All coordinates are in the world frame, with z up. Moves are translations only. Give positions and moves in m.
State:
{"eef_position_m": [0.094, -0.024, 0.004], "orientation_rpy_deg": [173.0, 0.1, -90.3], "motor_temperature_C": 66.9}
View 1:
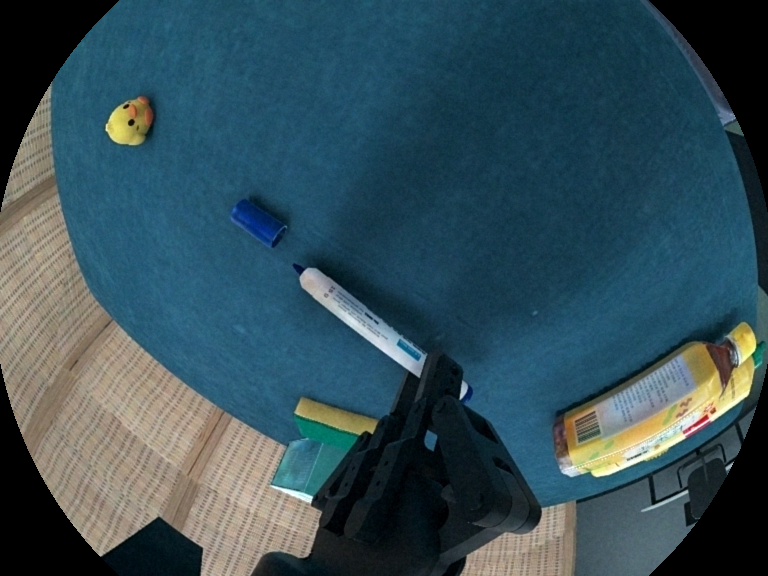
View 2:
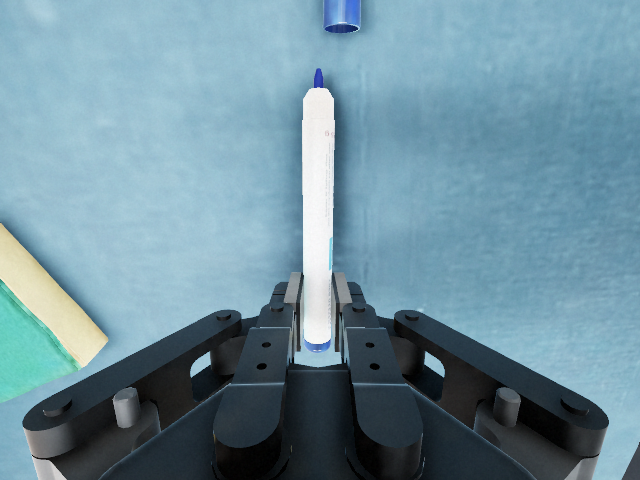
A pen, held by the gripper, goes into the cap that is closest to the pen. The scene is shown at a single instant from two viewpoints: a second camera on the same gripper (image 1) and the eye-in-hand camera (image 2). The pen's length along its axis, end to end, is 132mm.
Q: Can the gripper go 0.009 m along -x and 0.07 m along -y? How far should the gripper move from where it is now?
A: [-0.009, -0.070, 0.000]
